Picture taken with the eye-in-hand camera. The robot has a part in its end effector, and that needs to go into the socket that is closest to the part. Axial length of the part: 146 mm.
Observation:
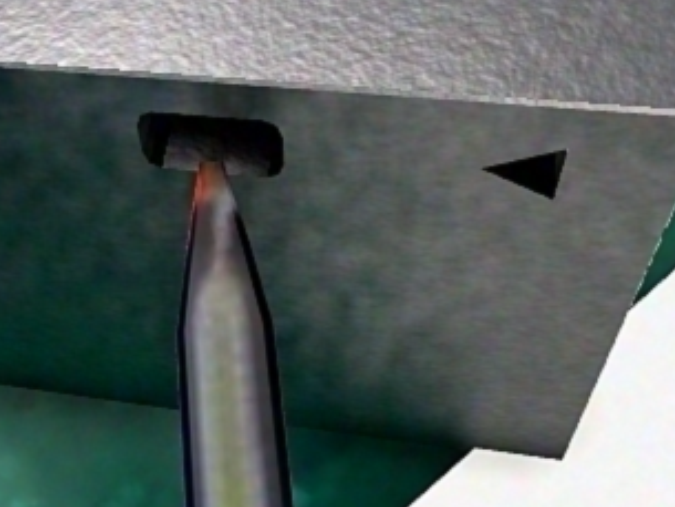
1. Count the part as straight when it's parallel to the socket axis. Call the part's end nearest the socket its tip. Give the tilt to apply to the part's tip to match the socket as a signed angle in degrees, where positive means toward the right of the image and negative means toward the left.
+14°
